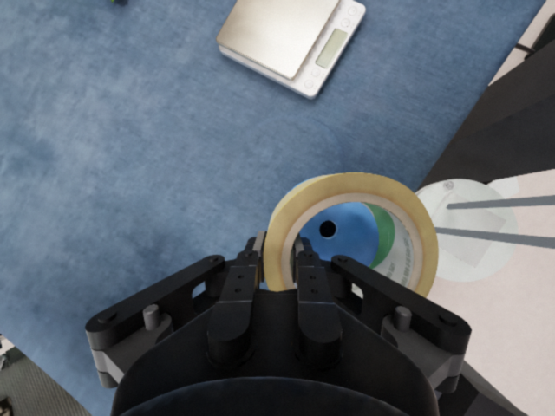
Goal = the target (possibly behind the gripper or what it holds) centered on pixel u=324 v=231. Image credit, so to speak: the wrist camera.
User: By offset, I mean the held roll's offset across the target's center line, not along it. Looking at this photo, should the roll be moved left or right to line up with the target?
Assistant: It should be moved left.

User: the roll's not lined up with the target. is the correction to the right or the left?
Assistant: to the left

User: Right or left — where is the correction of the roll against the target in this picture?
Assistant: Left

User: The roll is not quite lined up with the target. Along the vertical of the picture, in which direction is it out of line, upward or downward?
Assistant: Downward

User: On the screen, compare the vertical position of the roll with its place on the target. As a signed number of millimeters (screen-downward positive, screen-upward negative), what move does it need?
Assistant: -3.9 mm

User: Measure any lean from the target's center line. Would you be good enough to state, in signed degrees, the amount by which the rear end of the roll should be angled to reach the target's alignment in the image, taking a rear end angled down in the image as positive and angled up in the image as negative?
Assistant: -10.8°

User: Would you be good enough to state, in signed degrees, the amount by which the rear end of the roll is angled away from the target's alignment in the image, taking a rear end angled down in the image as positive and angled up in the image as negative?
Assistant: +10.8°

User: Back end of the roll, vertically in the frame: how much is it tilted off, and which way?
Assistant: 10.8°, down

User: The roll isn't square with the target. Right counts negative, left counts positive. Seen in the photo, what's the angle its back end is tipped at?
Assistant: -6.6°
